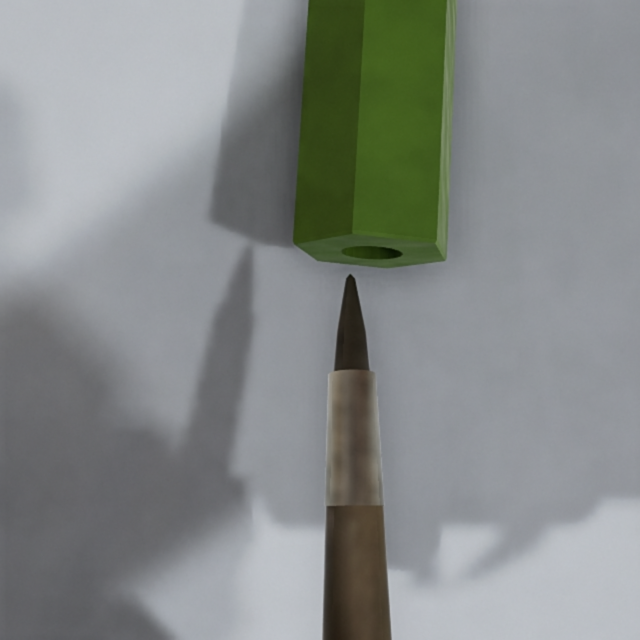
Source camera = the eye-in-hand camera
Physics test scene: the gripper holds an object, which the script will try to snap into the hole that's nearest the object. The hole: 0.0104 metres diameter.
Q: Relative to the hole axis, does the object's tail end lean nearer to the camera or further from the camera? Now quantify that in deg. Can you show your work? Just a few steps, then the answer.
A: If it were straight, the object would be seen about 80° from end-on
It's seen about 71° from end-on
Its tail end leans 80 - 71 = 9° nearer to the camera, so its leading end points further from the camera
Final answer: nearer, 9°

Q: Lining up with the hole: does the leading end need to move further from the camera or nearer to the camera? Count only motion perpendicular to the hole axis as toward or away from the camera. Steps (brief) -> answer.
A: Leading end at (350, 273), hole at (371, 253)
Gap along the axis ≈ 4.3 mm
Pushed straight in, it lands at (351, 247)
Its miss has a component of 4.5 px nearer to the camera
Scale that way ≈ 1.29 px/mm
Offset = 4.5 / 1.29 = 3.5 mm
Final answer: further

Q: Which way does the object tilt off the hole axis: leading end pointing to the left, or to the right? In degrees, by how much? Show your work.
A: Leading end at (350, 273)
50 mm back along its center line: (356, 600)
If it were straight, that would be at (332, 589)
The difference has a component of 24.1 px to the right
At about 6.68 px/mm, that's 24.1 / 6.68 = 3.6 mm
Its tail end leans asin(3.6 / 50) = 4° that way, so its leading end points to the left
Final answer: left, 4°
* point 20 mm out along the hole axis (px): (365, 371)
